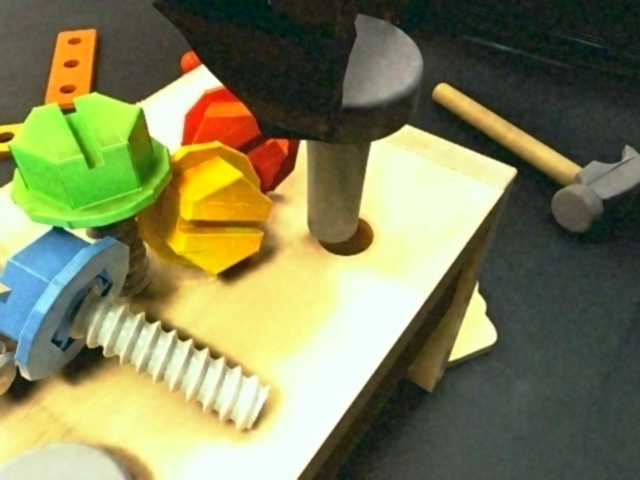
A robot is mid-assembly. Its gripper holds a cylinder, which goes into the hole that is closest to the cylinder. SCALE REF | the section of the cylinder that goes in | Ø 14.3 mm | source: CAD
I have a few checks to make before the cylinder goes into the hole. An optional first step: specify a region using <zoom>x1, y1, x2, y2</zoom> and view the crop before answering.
<zoom>210, 60, 450, 300</zoom>
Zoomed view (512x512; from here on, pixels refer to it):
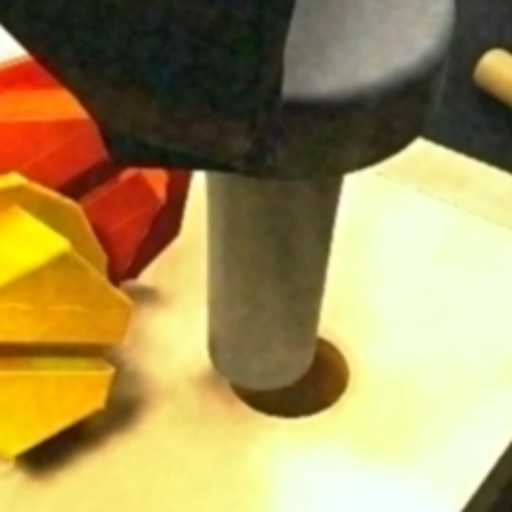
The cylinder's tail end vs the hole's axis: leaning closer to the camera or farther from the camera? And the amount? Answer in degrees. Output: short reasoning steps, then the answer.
Leading end at [260, 348]
30 mm back along its center line: [273, 180]
If it were straight, that would be at [268, 163]
The difference has a component of 15.8 px closer to the camera
At about 5.49 px/mm, that's 15.8 / 5.49 = 2.9 mm
Its tail end leans asin(2.9 / 30) = 6° that way, so its leading end points farther from the camera
=> closer, 6°
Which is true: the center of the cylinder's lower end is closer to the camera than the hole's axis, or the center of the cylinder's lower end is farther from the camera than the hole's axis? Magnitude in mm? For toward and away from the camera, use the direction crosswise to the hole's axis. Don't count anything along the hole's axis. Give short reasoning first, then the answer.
Leading end at [260, 348], hole at [288, 371]
Gap along the axis ≈ 3.4 mm
Pushed straight in, it lands at [260, 366]
Its miss has a component of 3.6 px farther from the camera
Scale that way ≈ 5.46 px/mm
Offset = 3.6 / 5.46 = 0.7 mm
=> farther, 0.7 mm
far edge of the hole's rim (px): [289, 328]
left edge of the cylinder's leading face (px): [207, 345]
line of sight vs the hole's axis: 43°
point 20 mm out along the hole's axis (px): [295, 258]
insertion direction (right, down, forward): [-0.01, 0.68, 0.73]
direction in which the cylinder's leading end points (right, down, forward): [-0.03, 0.60, 0.80]
